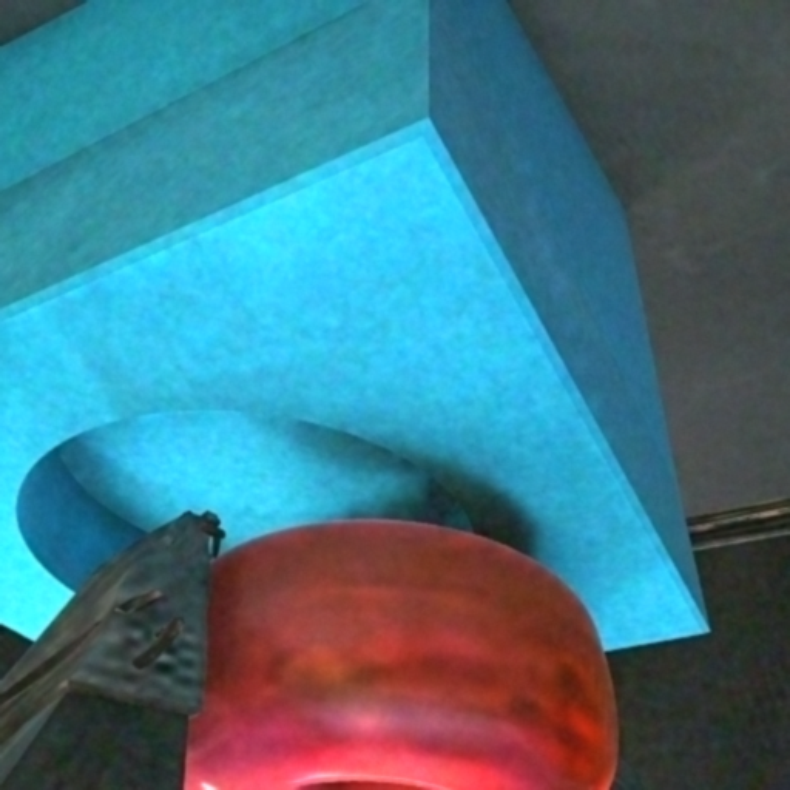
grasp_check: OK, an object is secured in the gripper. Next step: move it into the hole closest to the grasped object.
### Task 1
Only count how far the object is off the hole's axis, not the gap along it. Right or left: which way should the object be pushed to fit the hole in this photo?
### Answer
It should be pushed to the left.
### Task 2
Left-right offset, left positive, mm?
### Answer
-18.9 mm
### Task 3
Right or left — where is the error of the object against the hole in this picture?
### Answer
Right
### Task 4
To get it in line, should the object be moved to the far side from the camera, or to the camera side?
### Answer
To the camera side, 1.9 mm.
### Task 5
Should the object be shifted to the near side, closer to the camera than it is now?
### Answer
Yes
